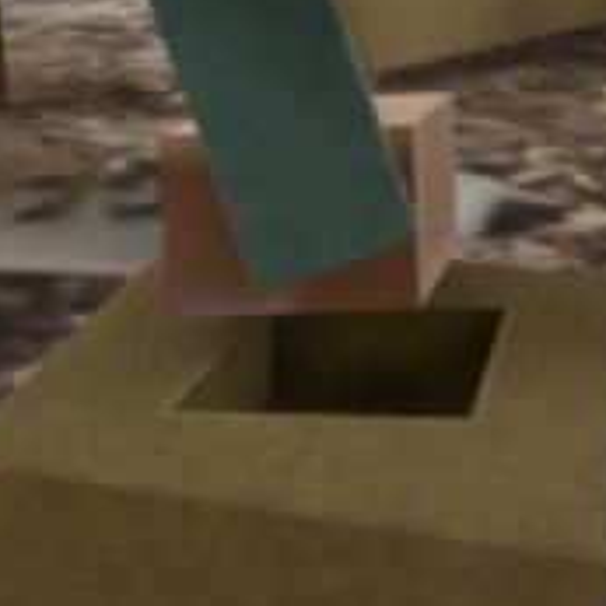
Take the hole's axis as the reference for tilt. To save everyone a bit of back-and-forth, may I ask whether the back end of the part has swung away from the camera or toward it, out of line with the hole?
Away

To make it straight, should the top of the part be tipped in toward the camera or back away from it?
It should be tipped 6 degrees in toward the camera.

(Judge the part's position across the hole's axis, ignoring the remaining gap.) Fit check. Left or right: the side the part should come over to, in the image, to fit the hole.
Right

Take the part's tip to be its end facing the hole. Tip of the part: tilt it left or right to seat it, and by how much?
Left by 3°

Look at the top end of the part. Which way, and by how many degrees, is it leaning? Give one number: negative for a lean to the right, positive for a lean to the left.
+3°

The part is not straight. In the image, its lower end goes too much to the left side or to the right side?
right

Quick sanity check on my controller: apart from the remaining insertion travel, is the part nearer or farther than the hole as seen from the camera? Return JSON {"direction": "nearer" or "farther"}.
{"direction": "farther"}

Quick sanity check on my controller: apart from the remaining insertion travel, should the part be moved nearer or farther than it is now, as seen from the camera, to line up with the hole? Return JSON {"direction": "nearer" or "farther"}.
{"direction": "nearer"}

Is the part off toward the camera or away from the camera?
away from the camera
